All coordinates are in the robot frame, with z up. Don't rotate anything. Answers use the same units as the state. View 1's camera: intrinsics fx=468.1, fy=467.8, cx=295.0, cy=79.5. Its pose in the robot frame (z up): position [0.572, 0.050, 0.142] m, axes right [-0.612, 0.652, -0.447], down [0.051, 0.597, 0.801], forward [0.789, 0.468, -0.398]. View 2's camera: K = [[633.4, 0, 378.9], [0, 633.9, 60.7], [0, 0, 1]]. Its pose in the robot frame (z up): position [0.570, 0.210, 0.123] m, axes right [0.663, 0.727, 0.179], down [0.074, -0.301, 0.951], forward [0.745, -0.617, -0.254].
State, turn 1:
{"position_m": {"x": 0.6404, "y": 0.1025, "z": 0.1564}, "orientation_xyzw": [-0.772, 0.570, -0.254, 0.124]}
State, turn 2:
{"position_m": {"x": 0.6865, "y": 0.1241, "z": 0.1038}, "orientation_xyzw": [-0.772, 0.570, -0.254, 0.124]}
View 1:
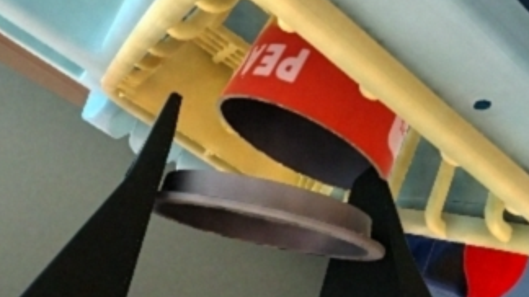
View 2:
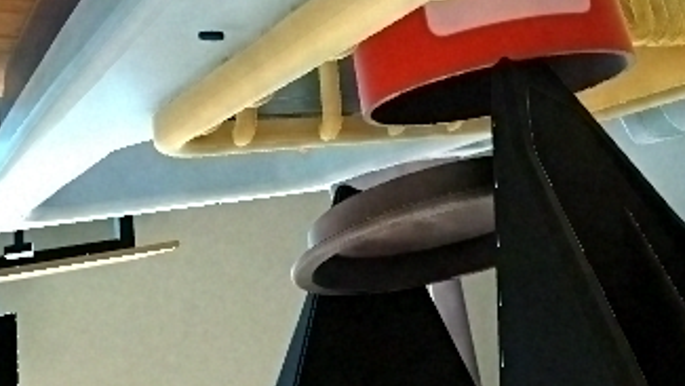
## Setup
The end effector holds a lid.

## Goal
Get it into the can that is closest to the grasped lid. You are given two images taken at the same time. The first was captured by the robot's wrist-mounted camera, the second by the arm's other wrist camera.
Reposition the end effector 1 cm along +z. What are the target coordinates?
{"x": 0.6865, "y": 0.1241, "z": 0.1138}
